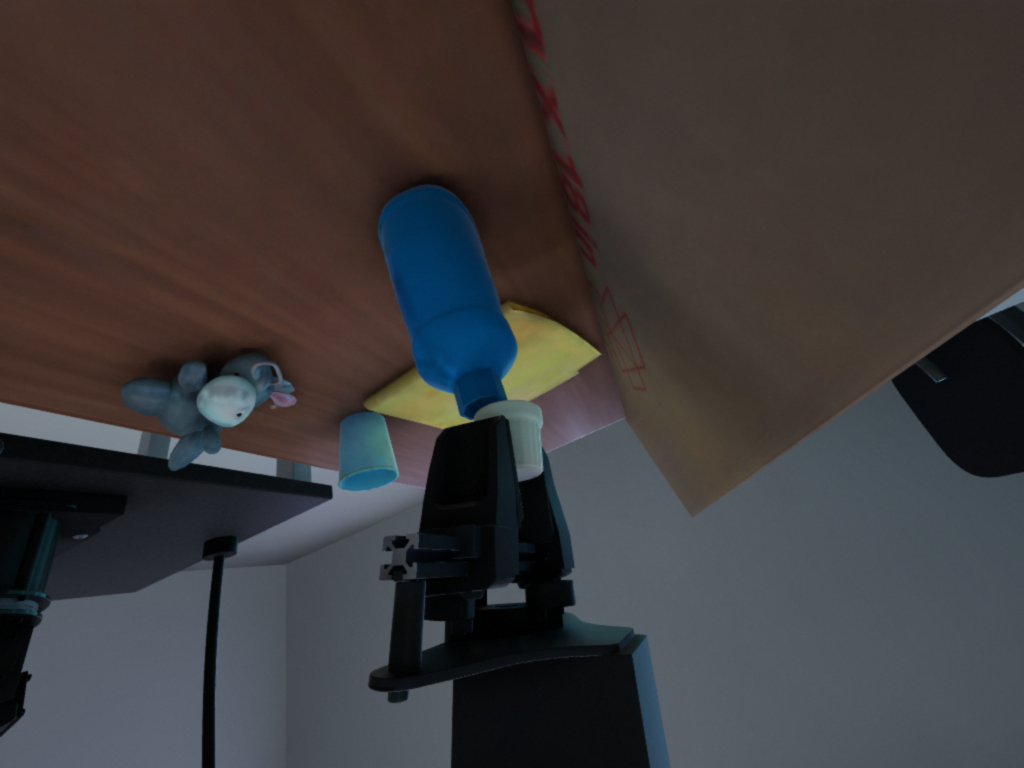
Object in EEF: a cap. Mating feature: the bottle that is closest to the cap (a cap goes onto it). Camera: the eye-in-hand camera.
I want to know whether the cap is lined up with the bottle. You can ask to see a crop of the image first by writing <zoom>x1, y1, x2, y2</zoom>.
<zoom>450, 310, 600, 460</zoom>
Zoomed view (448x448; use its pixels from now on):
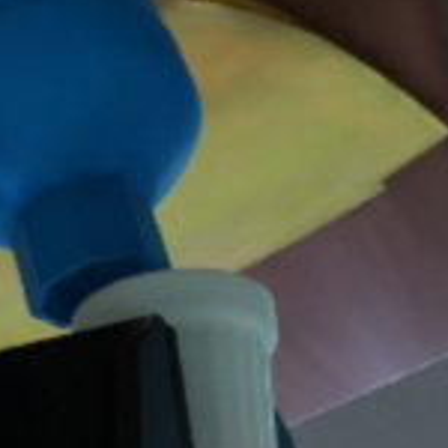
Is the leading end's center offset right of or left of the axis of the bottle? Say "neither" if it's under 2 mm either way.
Right
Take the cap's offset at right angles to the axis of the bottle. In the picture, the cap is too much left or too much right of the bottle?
Too much right
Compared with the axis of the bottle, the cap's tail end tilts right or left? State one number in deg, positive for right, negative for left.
-11
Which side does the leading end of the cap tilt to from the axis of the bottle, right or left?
Right
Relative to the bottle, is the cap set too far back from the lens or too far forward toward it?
Too far forward toward the lens, 8.2 mm.
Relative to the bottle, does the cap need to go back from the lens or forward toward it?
Back from the lens, 8.2 mm.
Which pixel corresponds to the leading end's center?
(172, 310)
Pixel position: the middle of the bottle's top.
(101, 291)
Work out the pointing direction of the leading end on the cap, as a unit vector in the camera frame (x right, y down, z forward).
[-0.11, -0.87, 0.49]
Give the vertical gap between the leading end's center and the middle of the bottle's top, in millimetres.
9.9 mm
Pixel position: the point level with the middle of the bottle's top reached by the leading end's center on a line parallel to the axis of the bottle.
(150, 246)
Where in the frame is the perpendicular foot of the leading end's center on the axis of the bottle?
(120, 354)
